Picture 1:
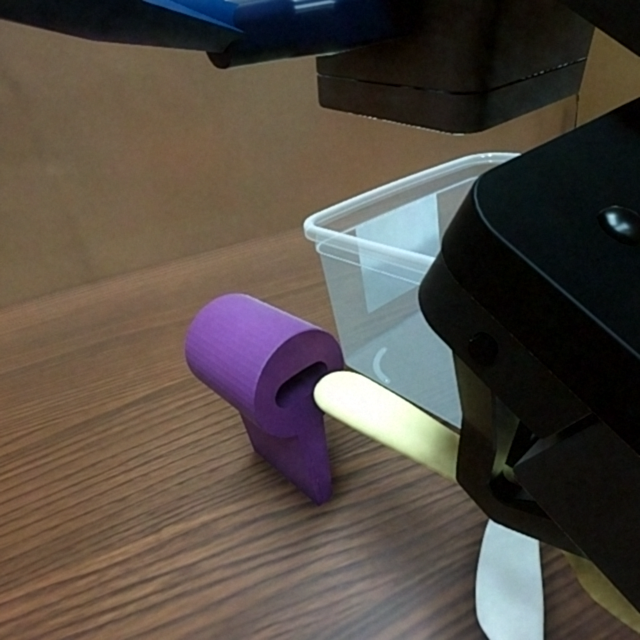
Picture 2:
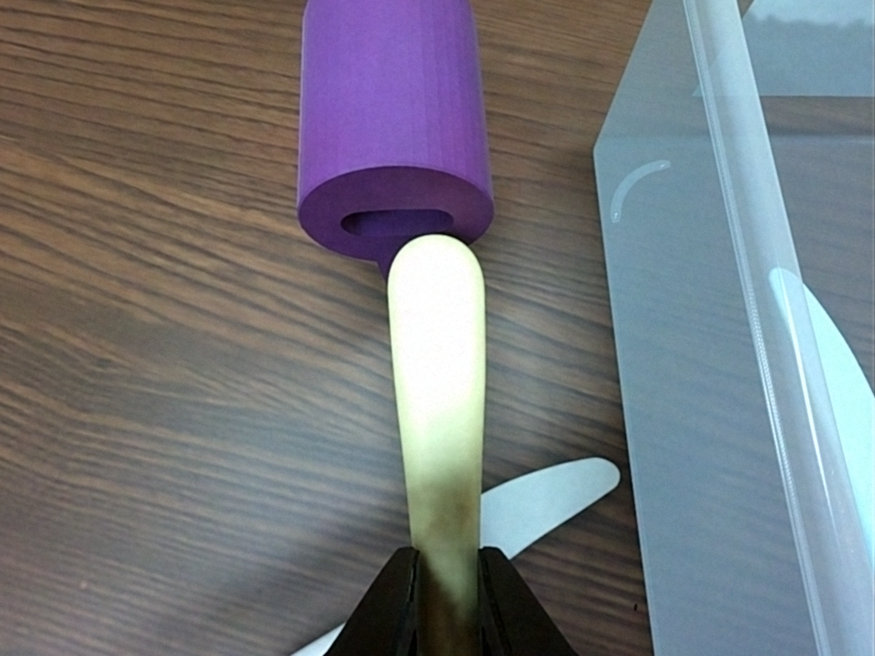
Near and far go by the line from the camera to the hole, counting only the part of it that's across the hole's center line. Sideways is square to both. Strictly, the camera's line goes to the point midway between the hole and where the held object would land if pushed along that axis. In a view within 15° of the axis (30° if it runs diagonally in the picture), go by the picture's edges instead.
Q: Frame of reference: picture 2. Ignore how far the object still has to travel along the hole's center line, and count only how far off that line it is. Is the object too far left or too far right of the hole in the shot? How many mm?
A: Right, 8.5 mm
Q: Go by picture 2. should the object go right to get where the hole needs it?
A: no
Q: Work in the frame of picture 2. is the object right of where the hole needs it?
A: yes
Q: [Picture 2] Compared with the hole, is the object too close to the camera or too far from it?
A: Too far
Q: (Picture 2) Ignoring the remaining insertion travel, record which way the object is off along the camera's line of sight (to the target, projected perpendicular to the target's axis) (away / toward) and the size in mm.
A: Away, 2.9 mm
